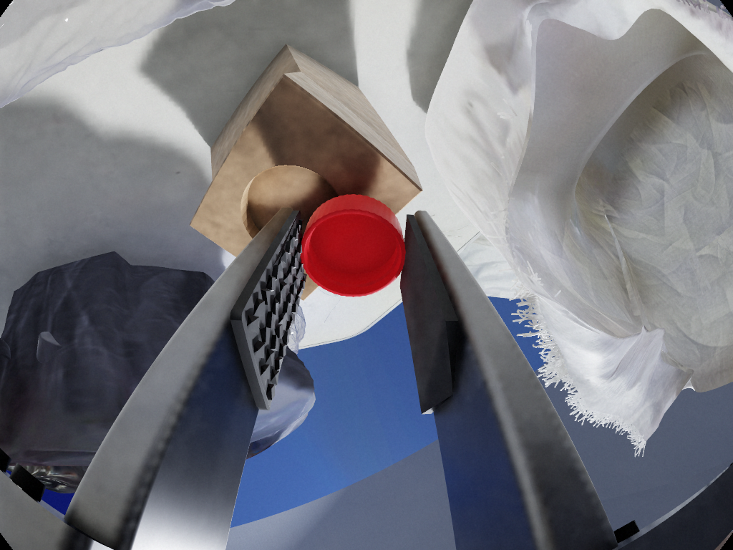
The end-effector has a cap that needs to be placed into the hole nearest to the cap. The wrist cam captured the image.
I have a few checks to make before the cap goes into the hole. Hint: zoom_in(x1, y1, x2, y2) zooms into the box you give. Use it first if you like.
zoom_in(260, 0, 630, 370)
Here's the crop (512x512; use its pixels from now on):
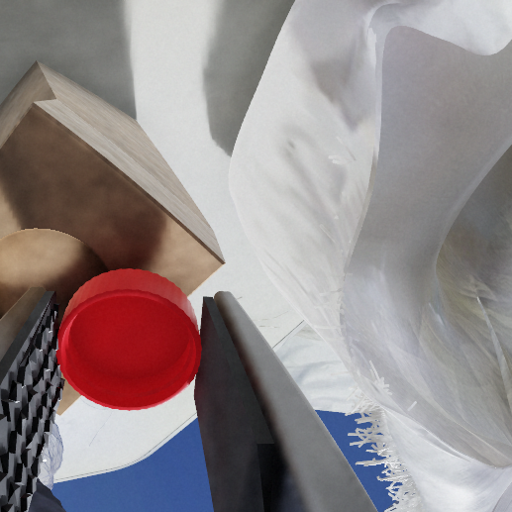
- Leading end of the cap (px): [130, 327]
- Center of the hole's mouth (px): [42, 298]
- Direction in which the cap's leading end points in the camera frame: [0.00, -0.61, 0.79]
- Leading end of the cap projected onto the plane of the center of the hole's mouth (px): [131, 313]
